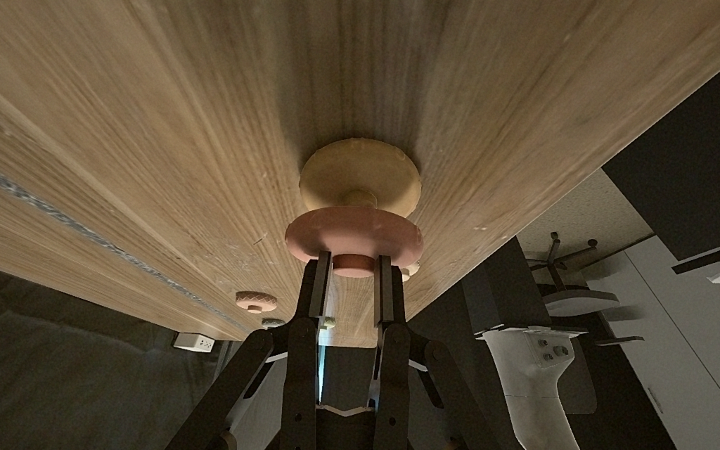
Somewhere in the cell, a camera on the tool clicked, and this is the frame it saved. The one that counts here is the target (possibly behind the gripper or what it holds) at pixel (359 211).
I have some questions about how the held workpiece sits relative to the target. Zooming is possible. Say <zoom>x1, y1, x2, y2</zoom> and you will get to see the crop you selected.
<zoom>250, 130, 430, 310</zoom>
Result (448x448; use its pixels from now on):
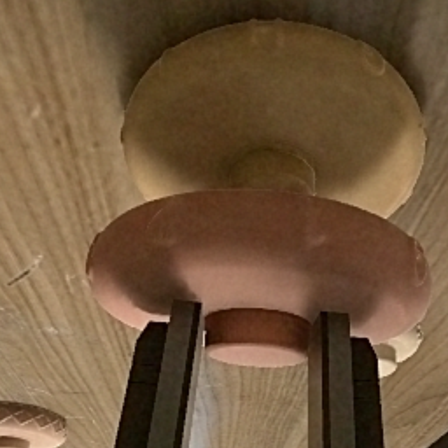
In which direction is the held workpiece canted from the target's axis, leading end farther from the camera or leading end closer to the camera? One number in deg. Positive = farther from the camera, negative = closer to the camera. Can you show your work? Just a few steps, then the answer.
If it were straight, the held workpiece would be seen about 57° from end-on
It's seen about 68° from end-on
Its rear end leans 68 - 57 = 11° farther from the camera, so its leading end points closer to the camera
Answer: -11
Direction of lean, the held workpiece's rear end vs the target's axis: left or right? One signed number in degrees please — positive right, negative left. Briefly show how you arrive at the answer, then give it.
Leading end at (262, 258)
20 mm back along its center line: (257, 331)
If it were straight, that would be at (258, 326)
The difference has a component of 1.2 px left
At about 4.03 px/mm, that's 1.2 / 4.03 = 0.3 mm
Its rear end leans asin(0.3 / 20) = 1° that way, so its leading end points right
Answer: -1
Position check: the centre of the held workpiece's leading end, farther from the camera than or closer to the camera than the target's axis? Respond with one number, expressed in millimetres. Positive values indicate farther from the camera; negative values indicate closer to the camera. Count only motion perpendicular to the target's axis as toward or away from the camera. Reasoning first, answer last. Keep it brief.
Leading end at (262, 258), target at (271, 201)
Gap along the axis ≈ 25.1 mm
Pushed straight on, it lands at (266, 185)
Its miss has a component of 16.5 px closer to the camera
Scale that way ≈ 2.13 px/mm
Offset = 16.5 / 2.13 = 7.7 mm
Answer: -7.7
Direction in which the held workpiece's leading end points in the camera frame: [0.05, -0.91, 0.41]
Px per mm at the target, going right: 3.3
